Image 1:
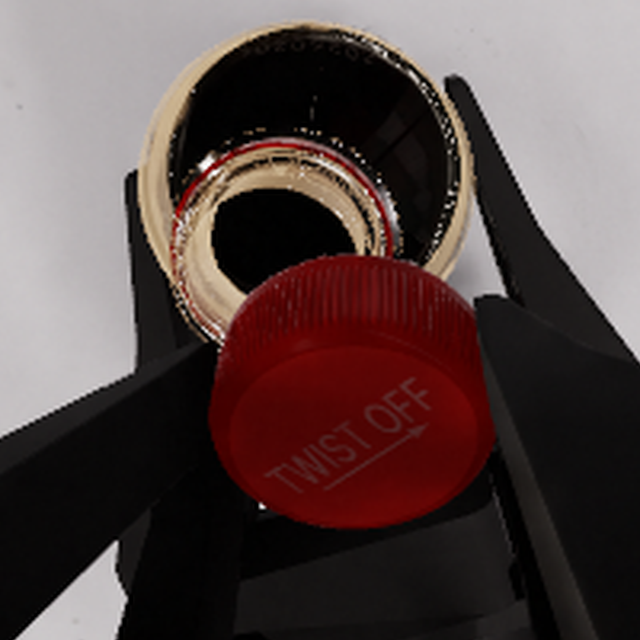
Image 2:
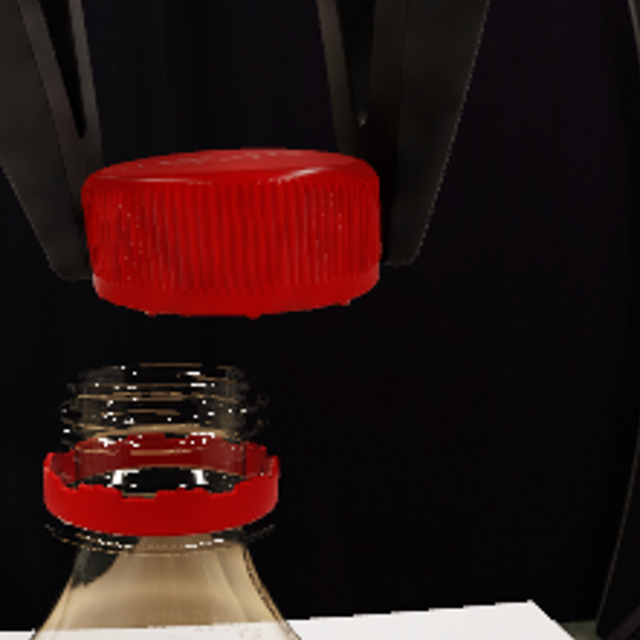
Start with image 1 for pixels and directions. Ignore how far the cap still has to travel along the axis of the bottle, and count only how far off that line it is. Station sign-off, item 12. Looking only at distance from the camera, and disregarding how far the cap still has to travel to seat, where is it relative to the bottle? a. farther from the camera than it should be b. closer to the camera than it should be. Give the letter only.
a

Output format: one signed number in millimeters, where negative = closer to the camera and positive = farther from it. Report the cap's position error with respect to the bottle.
4.2

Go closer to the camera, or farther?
Closer.

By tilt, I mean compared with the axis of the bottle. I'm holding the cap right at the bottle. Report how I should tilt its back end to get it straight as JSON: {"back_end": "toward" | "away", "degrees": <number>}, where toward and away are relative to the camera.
{"back_end": "toward", "degrees": 18}

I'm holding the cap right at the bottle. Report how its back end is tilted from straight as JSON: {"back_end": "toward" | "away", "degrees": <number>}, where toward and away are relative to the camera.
{"back_end": "away", "degrees": 18}

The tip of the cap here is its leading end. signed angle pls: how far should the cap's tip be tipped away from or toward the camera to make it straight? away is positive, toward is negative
+18°

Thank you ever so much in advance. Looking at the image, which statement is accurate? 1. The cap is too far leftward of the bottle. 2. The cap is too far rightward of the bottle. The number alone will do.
2

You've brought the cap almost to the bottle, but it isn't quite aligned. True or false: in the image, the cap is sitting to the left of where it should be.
False

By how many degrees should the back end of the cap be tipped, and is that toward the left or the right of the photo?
4°, toward the left.

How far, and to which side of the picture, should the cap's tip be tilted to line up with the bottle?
4° to the right
